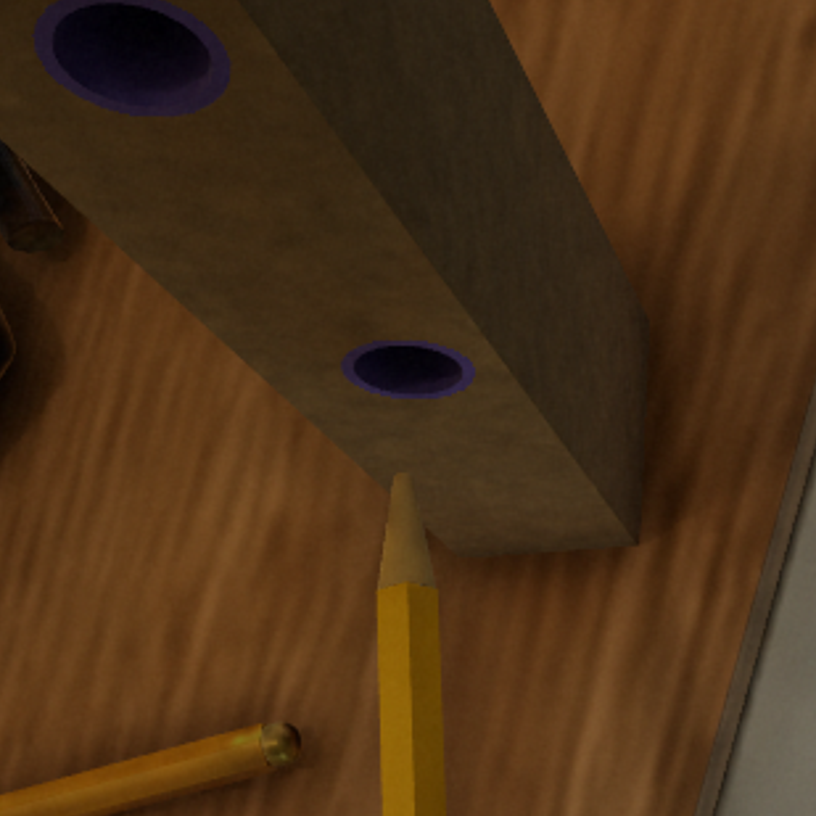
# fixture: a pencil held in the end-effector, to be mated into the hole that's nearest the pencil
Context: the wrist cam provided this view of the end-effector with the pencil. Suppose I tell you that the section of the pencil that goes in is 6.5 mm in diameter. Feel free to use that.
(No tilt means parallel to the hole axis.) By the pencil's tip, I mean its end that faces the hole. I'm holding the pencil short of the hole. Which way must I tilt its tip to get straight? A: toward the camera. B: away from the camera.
A

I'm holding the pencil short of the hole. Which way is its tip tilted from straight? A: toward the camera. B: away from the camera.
B

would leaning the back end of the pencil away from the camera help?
yes

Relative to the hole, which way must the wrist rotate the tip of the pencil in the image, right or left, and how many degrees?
Right, 5 degrees

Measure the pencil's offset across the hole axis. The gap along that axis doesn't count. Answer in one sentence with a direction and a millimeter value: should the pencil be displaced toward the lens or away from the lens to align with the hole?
It should be displaced 1.7 mm toward the lens.
